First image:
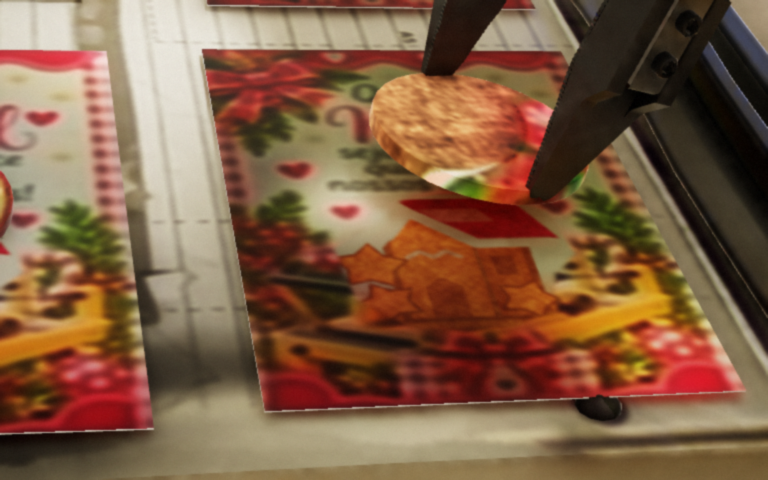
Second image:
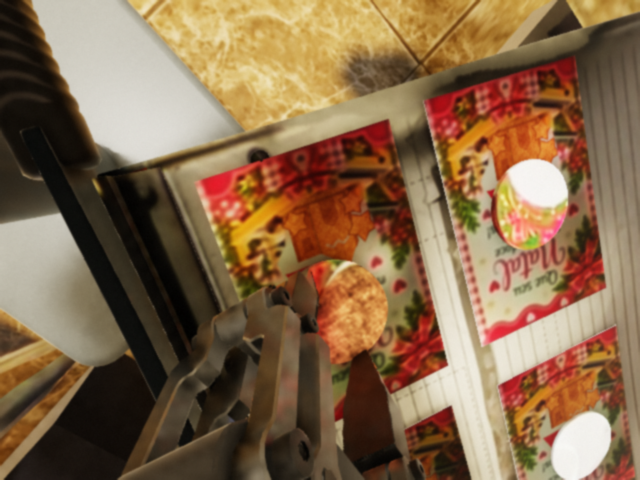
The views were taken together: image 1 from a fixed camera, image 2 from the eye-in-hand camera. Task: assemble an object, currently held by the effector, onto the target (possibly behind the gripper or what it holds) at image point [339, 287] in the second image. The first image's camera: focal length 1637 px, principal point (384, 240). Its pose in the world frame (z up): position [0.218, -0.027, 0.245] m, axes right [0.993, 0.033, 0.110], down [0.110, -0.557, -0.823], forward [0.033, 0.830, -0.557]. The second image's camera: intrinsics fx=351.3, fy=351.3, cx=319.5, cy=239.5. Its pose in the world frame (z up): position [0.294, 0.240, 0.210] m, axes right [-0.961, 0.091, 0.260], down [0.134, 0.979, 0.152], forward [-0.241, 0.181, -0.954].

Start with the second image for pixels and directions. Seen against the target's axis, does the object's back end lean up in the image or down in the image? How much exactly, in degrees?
down, 3 degrees

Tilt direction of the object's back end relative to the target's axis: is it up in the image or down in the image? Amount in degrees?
down, 3 degrees

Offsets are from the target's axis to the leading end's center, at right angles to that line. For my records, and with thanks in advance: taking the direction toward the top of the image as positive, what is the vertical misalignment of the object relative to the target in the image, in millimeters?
-8.5 mm

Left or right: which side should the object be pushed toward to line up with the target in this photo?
right

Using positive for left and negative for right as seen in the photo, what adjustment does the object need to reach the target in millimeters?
-6.7 mm

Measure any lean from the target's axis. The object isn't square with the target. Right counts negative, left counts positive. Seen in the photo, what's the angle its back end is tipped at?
7°
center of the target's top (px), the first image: (439, 198)
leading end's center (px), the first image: (477, 143)
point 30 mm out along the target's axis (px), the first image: (456, 86)
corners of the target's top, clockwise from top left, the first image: (199, 44), (561, 50), (750, 396), (263, 410)
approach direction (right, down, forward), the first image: [-0.11, 0.82, 0.56]
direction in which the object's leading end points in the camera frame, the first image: [-0.24, 0.82, 0.52]
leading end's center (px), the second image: (333, 311)
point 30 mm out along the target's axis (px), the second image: (360, 305)
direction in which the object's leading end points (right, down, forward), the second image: [-0.13, -0.20, 0.97]
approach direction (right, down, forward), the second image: [-0.26, -0.15, 0.95]
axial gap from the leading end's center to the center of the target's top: 11.4 mm
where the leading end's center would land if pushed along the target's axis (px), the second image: (327, 303)
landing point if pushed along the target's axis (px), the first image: (470, 184)
